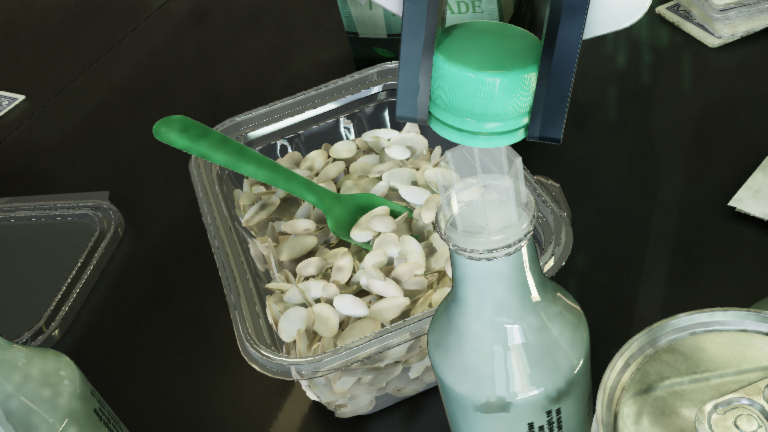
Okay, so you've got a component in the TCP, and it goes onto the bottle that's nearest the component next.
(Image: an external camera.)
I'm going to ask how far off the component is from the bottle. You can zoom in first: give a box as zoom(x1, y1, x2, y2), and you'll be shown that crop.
zoom(370, 10, 590, 230)
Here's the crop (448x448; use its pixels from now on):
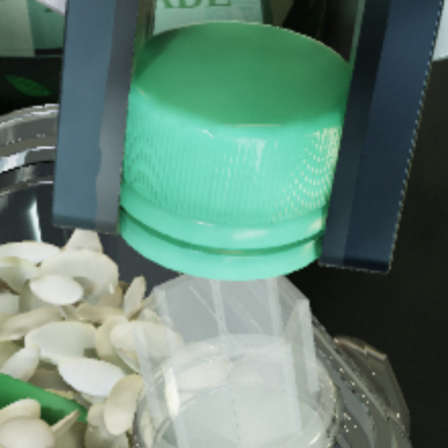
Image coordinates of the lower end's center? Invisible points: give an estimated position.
(222, 216)
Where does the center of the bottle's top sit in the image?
(219, 315)
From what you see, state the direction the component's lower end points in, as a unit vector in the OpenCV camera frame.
[-0.02, 0.76, 0.65]
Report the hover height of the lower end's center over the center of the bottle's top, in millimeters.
14.1
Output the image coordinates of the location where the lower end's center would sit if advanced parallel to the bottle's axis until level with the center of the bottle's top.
(237, 313)
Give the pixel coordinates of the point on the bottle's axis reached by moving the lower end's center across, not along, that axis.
(203, 219)
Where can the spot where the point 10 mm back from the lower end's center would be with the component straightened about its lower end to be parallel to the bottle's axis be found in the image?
(210, 141)
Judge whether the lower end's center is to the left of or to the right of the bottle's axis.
right
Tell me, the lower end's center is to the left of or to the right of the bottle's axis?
right
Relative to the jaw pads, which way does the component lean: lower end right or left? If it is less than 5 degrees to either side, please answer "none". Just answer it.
none
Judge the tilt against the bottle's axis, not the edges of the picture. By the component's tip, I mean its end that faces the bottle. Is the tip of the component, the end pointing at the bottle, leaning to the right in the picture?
No
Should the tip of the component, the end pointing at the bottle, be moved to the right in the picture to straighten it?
Yes
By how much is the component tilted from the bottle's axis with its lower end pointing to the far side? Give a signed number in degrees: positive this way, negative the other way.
-1
